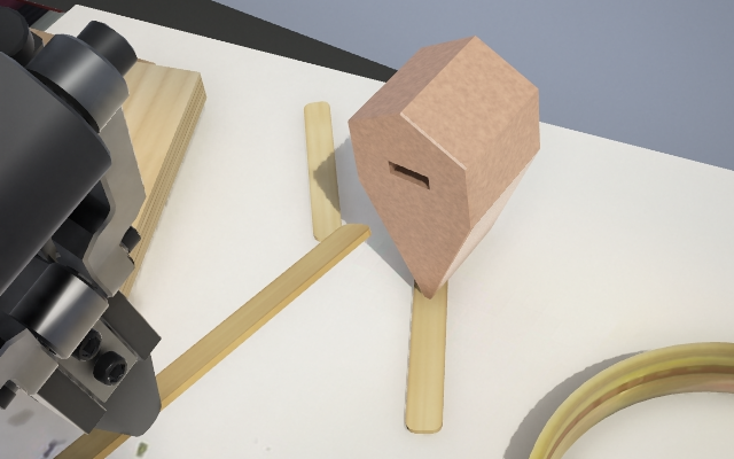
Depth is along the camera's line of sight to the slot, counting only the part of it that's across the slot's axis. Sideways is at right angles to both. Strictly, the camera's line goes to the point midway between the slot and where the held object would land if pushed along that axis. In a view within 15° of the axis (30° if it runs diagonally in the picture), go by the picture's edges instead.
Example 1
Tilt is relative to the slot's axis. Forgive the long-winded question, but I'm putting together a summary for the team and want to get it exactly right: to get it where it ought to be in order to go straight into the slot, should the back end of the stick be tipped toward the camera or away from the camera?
Away

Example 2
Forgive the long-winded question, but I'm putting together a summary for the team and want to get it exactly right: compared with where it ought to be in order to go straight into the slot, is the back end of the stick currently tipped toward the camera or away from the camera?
Toward

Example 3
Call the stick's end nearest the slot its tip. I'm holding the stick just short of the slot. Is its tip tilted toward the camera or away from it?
Away from the camera.

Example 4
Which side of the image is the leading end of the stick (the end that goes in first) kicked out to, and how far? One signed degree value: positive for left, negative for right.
-6.2°

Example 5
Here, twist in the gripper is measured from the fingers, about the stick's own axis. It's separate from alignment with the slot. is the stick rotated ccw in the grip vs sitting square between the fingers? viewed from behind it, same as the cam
yes

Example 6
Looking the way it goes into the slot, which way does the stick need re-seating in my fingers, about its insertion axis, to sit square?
Clockwise

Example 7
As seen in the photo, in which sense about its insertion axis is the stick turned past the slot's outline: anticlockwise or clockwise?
anticlockwise
